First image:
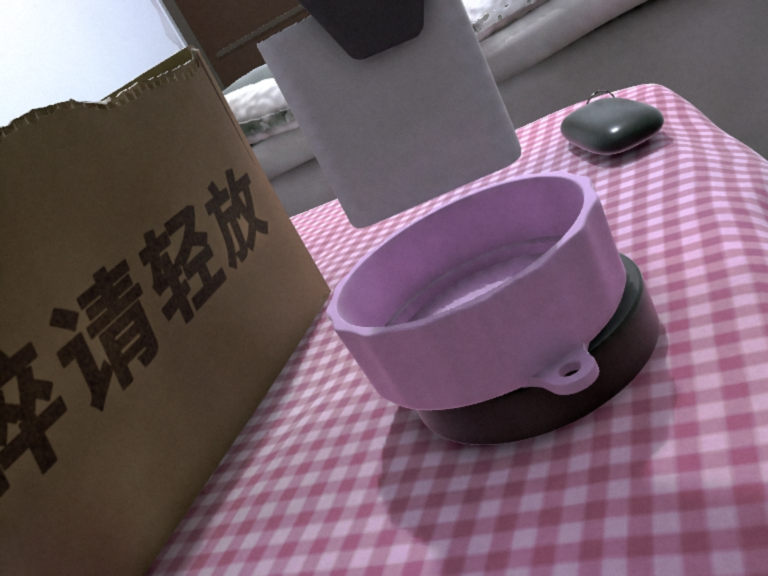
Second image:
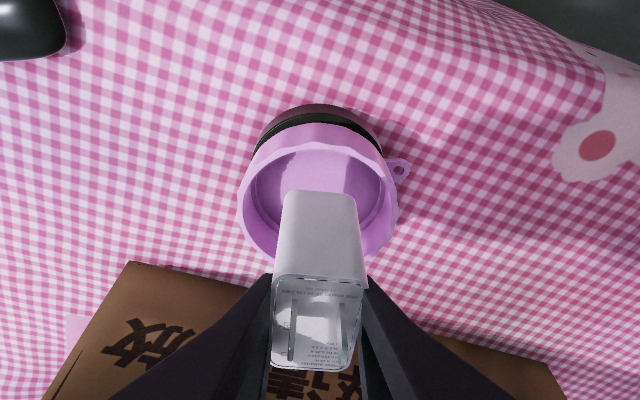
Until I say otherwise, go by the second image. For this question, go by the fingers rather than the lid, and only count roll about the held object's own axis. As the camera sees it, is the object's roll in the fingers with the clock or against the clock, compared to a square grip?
with the clock
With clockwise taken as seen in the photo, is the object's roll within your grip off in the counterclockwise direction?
No
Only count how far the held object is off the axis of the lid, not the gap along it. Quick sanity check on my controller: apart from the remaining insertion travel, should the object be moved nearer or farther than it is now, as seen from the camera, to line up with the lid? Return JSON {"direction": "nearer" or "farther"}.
{"direction": "farther"}
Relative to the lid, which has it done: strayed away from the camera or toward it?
toward
